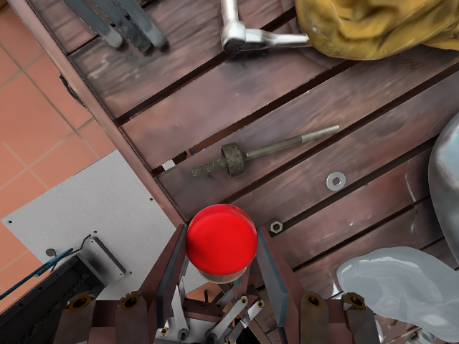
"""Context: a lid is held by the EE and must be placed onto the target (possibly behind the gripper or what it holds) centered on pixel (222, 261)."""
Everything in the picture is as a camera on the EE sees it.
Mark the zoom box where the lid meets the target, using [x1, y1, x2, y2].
[100, 50, 340, 290]
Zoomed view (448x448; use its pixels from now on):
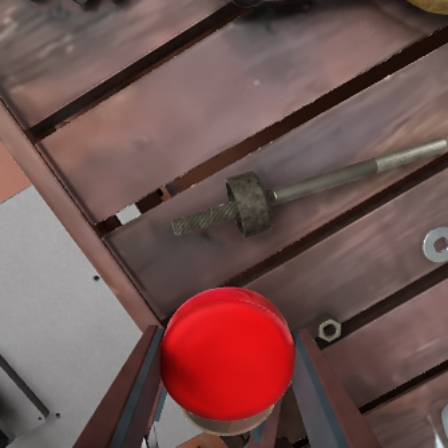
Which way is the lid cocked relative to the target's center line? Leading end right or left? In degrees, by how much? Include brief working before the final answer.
Leading end at [227, 345]
10 mm back along its center line: [228, 359]
If it were straight, that would be at [228, 359]
The difference has a component of 0.2 px left
At about 2.43 px/mm, that's 0.2 / 2.43 = 0.1 mm
Its back end leans asin(0.1 / 10) = 1° that way, so its leading end points right
Answer: right, 1°
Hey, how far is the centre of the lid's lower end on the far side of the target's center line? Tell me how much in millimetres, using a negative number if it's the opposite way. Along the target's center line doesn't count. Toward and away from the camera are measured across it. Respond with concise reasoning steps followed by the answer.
Leading end at [227, 345], target at [228, 393]
Gap along the axis ≈ 12.3 mm
Pushed straight on, it lands at [227, 331]
Its miss has a component of 62.8 px towards the camera
Scale that way ≈ 1.8 px/mm
Offset = 62.8 / 1.8 = 34.9 mm
Answer: -34.9
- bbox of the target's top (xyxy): [177, 348, 277, 436]
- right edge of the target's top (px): [278, 390]
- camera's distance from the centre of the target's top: 17.6 cm
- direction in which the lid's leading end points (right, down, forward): [-0.06, -0.21, 0.98]
